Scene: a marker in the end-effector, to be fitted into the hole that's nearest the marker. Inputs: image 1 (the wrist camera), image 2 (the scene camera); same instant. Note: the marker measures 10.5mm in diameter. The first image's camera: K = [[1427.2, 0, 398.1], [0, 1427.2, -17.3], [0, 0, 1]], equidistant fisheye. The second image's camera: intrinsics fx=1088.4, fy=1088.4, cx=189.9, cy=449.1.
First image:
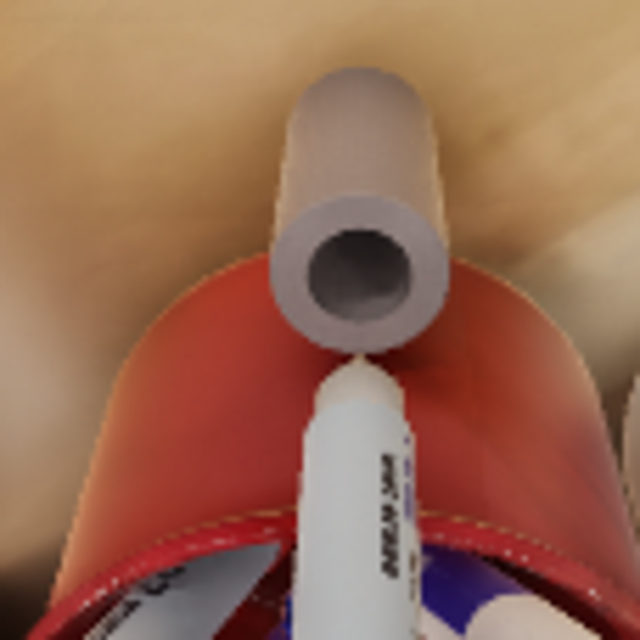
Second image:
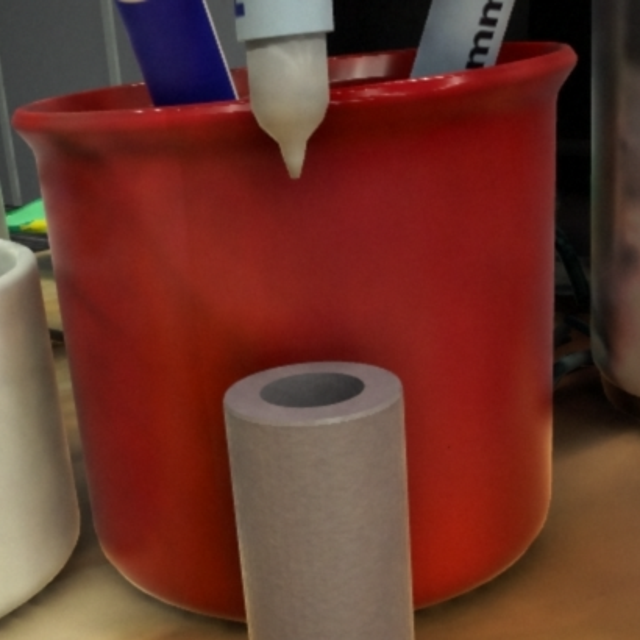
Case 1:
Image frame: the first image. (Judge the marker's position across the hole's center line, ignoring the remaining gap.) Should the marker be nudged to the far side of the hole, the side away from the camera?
Yes
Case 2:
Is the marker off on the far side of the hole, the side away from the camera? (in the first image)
No
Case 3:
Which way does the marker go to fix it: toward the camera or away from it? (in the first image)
Away from the camera, 4.1 mm.
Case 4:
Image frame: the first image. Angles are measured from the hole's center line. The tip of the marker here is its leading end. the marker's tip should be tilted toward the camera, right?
no
